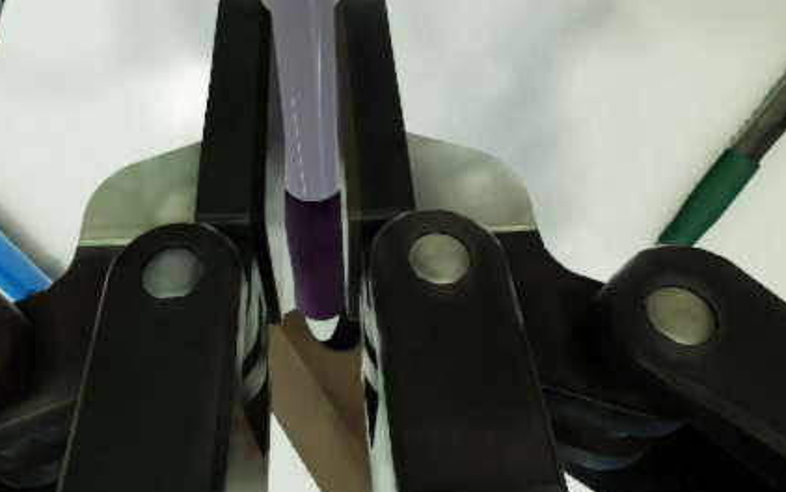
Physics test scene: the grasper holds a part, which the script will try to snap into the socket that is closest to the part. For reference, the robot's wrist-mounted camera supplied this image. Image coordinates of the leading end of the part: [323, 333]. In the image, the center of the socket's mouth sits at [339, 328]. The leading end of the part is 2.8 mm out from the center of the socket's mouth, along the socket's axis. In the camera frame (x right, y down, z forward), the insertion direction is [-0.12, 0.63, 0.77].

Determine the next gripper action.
Tilt the part's back end 9° right and 3° away from the camera, pivoting on its leading end. Move the part 3.3 mm right and 4.3 mm away from the camera. Then slide it straight in.
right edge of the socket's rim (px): [363, 334]
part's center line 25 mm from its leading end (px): [319, 273]
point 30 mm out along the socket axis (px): [360, 253]
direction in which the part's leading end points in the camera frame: [0.04, 0.62, 0.79]
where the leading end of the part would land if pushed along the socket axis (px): [321, 339]
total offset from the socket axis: 5.5 mm
